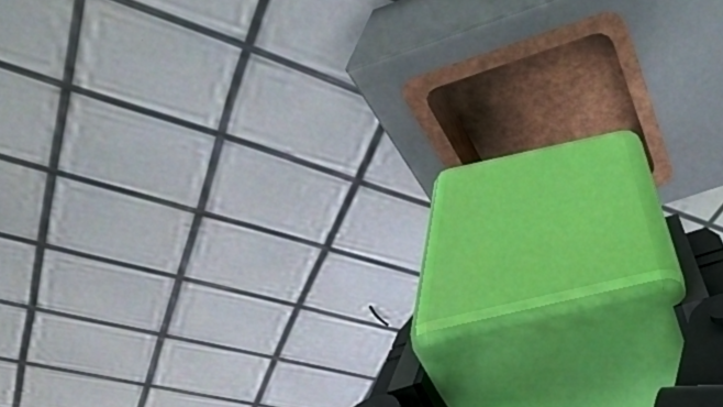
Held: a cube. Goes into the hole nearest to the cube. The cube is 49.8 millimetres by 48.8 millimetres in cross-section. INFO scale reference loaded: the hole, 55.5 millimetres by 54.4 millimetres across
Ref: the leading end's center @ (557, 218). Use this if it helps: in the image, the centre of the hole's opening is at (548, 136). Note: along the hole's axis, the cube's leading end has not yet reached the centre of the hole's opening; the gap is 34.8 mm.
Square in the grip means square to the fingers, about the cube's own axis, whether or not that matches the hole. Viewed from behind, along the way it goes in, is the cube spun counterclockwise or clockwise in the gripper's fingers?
clockwise

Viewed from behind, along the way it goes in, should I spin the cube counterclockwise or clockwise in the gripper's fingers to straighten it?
counterclockwise

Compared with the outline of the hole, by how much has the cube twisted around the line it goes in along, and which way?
Clockwise, 7°.

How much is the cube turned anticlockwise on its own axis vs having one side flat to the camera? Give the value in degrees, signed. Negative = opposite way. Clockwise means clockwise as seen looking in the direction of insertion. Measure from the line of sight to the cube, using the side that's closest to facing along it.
9

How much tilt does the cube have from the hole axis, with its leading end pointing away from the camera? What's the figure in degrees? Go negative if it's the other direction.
0

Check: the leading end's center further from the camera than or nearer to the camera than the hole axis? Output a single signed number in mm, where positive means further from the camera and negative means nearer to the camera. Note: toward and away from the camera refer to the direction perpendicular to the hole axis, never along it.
2.5

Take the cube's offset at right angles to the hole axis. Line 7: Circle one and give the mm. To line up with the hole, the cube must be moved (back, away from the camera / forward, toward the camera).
Forward, toward the camera, 2.5 mm

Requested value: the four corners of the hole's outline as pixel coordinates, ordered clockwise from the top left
(421, 92), (608, 28), (657, 174), (498, 226)

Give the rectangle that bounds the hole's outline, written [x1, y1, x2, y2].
[421, 28, 657, 226]

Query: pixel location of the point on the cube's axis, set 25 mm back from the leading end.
(563, 291)

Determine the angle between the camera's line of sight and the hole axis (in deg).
34

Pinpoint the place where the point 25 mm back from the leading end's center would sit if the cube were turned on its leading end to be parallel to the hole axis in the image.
(563, 291)

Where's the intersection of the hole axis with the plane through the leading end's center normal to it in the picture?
(554, 211)

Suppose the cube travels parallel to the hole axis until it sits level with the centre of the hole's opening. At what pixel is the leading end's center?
(550, 143)

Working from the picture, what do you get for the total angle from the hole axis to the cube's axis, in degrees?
0
